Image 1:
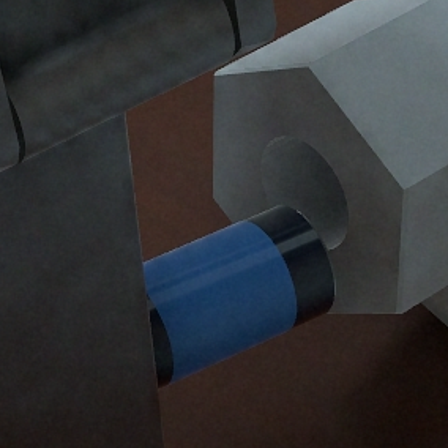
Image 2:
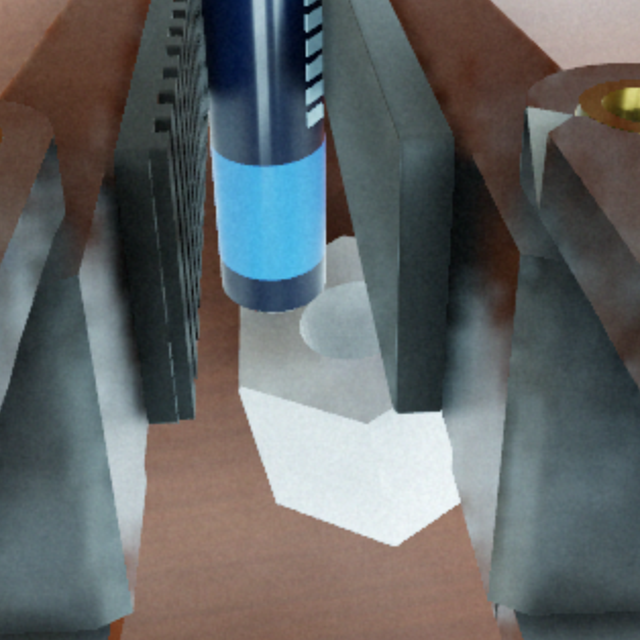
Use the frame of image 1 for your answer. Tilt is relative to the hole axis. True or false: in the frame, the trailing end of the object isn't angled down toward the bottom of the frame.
True
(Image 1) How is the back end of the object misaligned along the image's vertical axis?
Tilted up
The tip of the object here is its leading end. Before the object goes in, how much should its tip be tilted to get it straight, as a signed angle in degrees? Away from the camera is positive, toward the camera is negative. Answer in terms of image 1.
+8°
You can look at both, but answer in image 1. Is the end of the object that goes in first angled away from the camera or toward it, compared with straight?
toward
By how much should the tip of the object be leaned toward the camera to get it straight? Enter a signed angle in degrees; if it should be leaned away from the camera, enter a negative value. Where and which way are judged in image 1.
-8°
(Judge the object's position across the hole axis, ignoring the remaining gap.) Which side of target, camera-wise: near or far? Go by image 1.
Near.
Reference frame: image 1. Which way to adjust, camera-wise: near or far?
Far.
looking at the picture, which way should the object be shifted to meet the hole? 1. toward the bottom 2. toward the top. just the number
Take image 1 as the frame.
2
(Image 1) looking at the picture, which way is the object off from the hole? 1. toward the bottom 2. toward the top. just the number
1
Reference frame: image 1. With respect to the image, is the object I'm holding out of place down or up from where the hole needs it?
down
